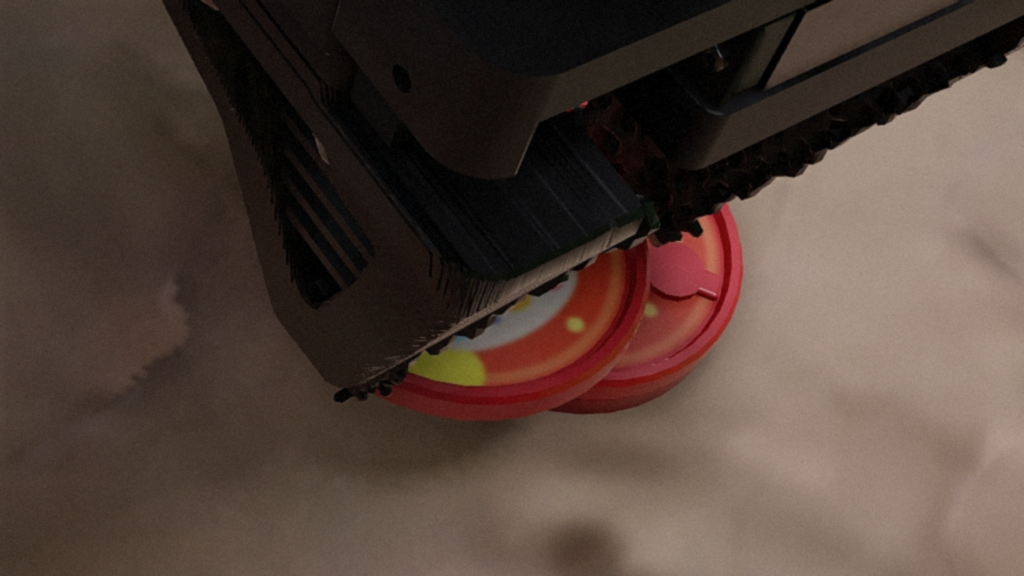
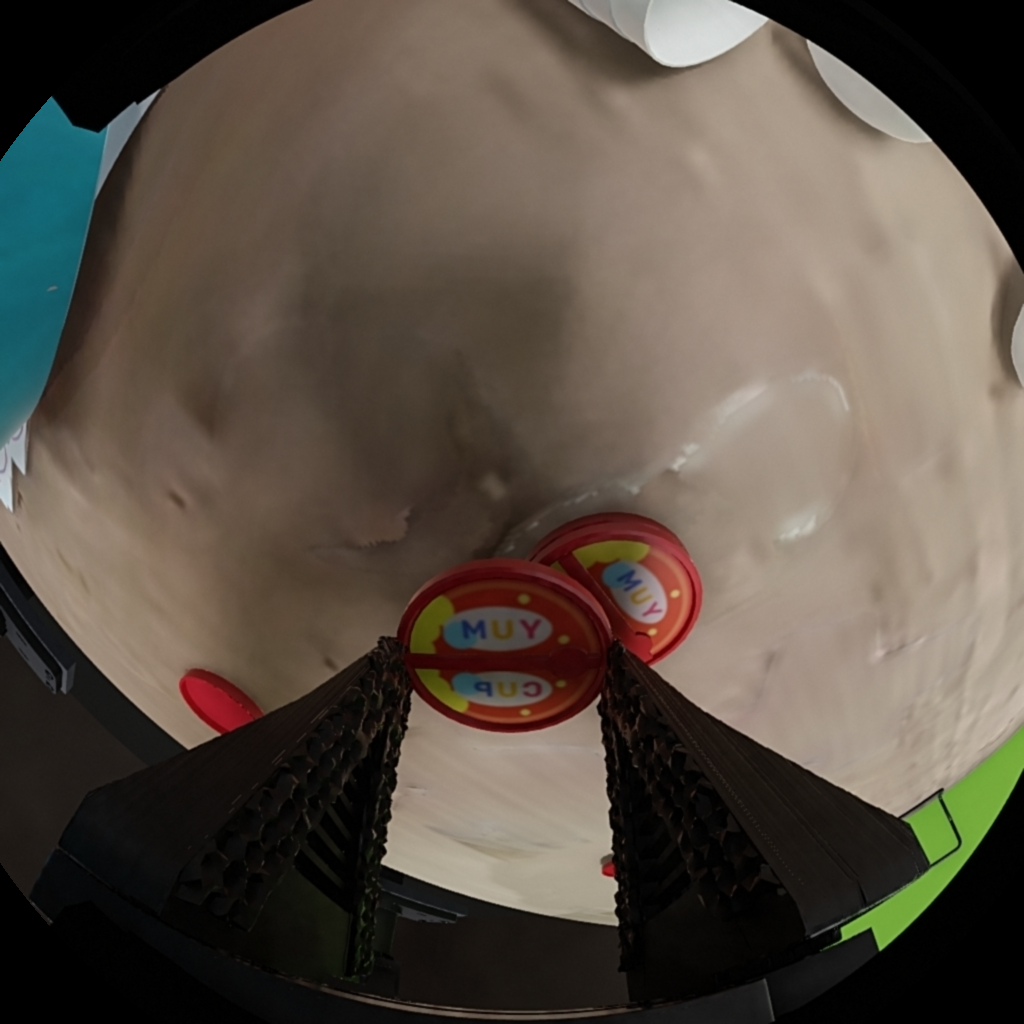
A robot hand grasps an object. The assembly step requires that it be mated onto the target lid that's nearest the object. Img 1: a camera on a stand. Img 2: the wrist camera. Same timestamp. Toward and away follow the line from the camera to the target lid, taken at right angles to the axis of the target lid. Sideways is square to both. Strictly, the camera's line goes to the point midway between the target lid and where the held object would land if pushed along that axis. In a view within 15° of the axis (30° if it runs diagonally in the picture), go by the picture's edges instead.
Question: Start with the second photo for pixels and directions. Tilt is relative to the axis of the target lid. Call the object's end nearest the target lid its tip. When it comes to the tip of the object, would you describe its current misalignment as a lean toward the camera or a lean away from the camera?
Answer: Away
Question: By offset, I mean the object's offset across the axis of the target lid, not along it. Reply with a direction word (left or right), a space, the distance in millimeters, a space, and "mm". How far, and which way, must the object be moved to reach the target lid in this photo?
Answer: right 26.3 mm
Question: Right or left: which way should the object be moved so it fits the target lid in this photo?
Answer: right
